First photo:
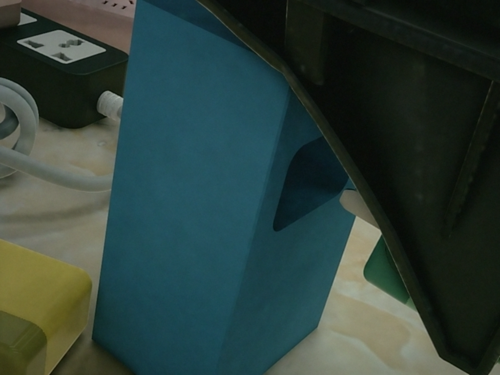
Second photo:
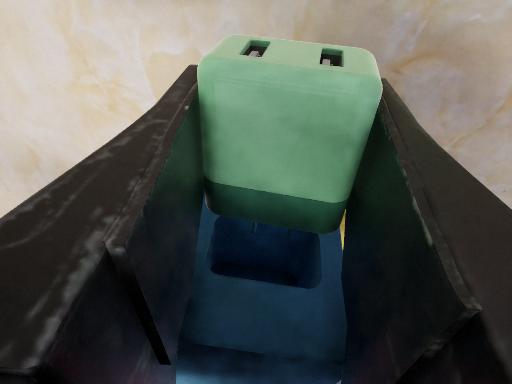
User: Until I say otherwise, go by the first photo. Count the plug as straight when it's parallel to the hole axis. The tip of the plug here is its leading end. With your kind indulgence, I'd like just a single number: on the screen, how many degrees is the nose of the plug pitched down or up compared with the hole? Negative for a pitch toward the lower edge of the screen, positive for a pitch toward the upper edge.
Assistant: +2°
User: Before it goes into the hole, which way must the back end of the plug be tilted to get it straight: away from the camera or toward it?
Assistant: The back end must be tilted 8° toward the camera.
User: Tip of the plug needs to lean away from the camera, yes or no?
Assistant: Yes
